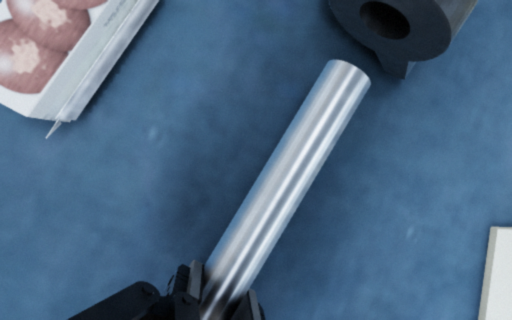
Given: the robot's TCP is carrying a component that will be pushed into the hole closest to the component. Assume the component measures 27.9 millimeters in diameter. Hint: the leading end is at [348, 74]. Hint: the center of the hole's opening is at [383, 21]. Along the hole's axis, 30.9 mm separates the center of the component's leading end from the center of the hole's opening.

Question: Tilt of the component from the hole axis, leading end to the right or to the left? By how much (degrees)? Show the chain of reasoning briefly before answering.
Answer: Leading end at [348, 74]
50 mm back along its center line: [304, 147]
If it were straight, that would be at [301, 145]
The difference has a component of 3.3 px to the right
At about 1.74 px/mm, that's 3.3 / 1.74 = 1.9 mm
Its back end leans asin(1.9 / 50) = 2° that way, so its leading end points to the left
Final answer: 2° left
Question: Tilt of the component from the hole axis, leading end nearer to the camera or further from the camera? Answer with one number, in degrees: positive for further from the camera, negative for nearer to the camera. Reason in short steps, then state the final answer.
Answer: If it were straight, the component would be seen about 69° from end-on
It's seen about 67° from end-on
Its back end leans 69 - 67 = 2° nearer to the camera, so its leading end points further from the camera
Final answer: 2
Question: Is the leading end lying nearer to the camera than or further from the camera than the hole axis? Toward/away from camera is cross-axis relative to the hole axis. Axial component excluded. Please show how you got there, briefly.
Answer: Leading end at [348, 74], hole at [383, 21]
Gap along the axis ≈ 30.9 mm
Pushed straight in, it lands at [377, 30]
Its miss has a component of 10.7 px further from the camera
Scale that way ≈ 0.98 px/mm
Offset = 10.7 / 0.98 = 10.9 mm
Final answer: further
